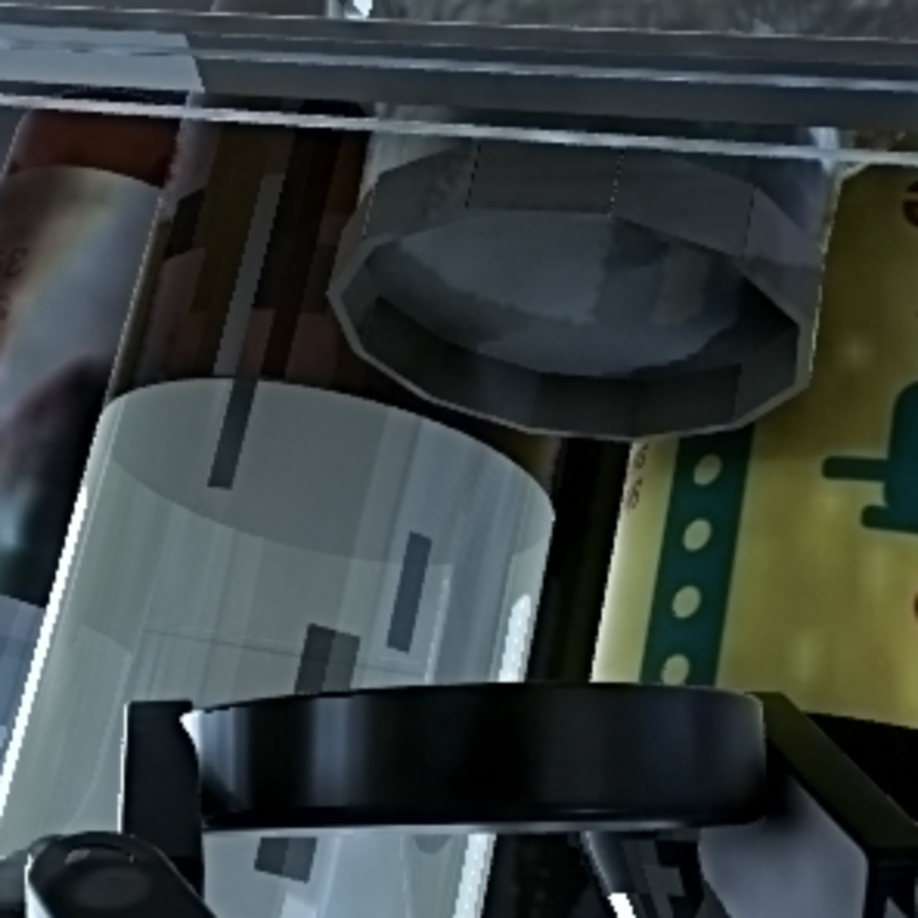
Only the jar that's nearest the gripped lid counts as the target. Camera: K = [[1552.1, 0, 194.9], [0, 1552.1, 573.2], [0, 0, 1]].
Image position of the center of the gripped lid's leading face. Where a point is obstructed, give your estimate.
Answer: (460, 713)
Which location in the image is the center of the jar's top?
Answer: (561, 341)
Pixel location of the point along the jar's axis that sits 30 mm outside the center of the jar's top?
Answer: (509, 597)
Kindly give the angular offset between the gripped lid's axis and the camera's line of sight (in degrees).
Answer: 85°
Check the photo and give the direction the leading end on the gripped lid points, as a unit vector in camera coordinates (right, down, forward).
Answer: [-0.02, -0.98, 0.18]
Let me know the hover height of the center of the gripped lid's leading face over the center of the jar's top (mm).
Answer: 43 mm
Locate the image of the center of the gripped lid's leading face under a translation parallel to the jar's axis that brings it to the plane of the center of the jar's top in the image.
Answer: (537, 348)
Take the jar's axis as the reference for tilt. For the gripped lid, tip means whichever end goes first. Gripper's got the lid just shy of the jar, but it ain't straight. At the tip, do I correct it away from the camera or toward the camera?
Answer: Away
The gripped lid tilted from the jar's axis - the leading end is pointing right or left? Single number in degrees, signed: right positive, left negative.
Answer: -14
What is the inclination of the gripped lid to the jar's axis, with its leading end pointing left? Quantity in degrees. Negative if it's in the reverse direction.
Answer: 14
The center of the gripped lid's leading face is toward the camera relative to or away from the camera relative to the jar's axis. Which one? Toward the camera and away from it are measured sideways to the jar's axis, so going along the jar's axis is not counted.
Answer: away
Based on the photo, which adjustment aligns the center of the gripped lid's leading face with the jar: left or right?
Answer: right
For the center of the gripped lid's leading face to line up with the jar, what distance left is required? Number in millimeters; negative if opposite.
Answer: -2
